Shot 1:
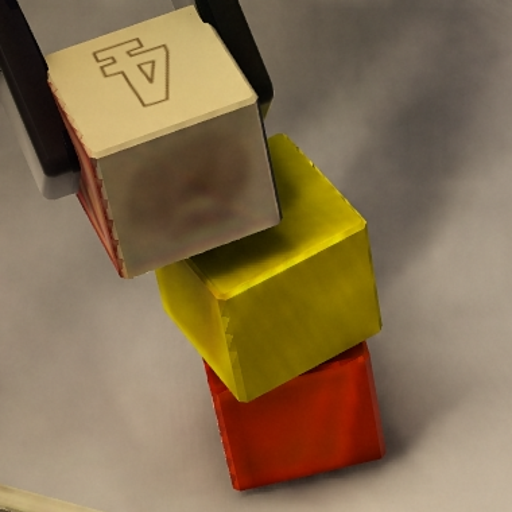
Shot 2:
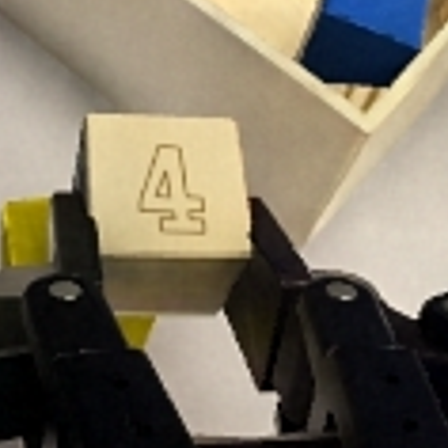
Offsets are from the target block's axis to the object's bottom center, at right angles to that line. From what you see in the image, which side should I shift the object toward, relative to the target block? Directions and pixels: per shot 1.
The right
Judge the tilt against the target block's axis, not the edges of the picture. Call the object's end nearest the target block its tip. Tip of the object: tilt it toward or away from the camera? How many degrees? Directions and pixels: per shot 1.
Away, 2°
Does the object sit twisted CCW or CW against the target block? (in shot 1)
It sits twisted 9° CW.
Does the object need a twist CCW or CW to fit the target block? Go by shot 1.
It needs a 9° twist CCW.
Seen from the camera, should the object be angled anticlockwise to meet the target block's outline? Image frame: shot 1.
Yes
